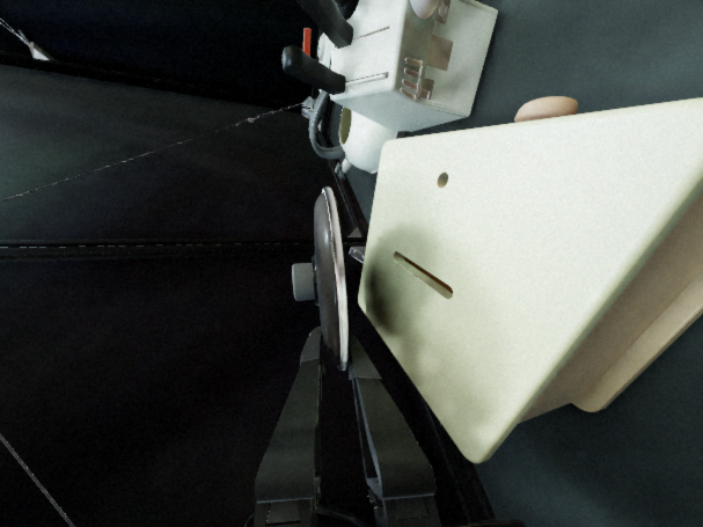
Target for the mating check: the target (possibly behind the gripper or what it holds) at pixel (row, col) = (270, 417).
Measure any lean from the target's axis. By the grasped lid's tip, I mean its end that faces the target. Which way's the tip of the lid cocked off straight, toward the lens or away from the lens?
Toward
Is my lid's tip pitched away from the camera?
No.
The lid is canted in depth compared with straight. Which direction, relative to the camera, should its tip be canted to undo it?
Away from the camera
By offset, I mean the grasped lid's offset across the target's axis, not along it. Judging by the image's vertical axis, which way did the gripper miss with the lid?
Down
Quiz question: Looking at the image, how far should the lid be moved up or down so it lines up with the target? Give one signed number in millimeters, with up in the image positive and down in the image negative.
+1.5 mm
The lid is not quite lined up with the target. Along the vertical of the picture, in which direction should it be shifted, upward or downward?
Upward
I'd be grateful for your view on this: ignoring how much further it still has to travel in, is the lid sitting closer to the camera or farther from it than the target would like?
farther
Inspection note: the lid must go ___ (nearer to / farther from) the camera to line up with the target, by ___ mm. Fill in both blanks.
Nearer to, 32.1 mm
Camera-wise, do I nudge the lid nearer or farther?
nearer
